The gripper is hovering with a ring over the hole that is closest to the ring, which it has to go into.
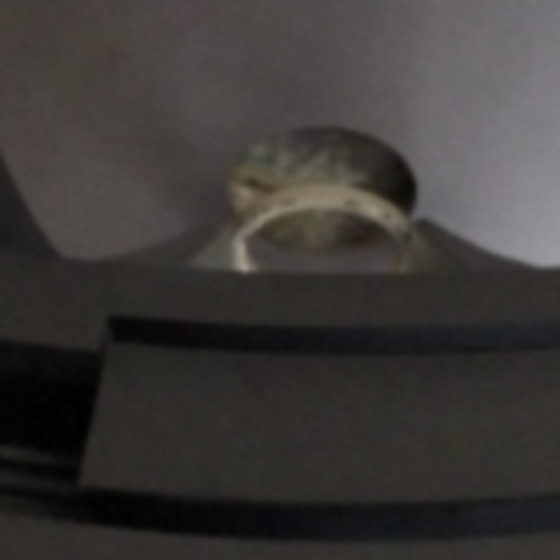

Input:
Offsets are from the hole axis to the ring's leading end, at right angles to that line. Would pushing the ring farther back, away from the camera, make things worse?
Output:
Yes

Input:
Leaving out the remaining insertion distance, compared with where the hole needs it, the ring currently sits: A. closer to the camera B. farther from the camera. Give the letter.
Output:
B

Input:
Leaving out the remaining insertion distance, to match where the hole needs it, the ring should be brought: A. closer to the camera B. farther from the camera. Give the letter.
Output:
A

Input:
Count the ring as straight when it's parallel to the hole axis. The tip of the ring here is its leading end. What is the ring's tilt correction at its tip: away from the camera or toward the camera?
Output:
The tip needs 2.7° away from the camera.

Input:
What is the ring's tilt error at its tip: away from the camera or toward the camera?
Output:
The tip is off by 2.7° toward the camera.

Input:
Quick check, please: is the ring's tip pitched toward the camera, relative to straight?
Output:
Yes
